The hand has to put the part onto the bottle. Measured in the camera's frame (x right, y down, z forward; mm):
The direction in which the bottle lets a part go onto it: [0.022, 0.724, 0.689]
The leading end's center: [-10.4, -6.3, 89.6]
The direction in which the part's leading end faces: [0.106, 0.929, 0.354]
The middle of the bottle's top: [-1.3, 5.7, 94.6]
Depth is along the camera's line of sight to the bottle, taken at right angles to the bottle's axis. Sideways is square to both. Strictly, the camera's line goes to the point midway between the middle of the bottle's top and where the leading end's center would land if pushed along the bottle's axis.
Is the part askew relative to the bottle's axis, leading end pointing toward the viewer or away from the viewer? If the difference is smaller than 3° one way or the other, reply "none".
Toward

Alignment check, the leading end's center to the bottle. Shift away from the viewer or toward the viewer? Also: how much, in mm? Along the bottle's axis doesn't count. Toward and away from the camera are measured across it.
5.6 mm toward

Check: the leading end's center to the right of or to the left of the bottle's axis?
Left

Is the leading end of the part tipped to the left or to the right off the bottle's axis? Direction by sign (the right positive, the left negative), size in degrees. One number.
3
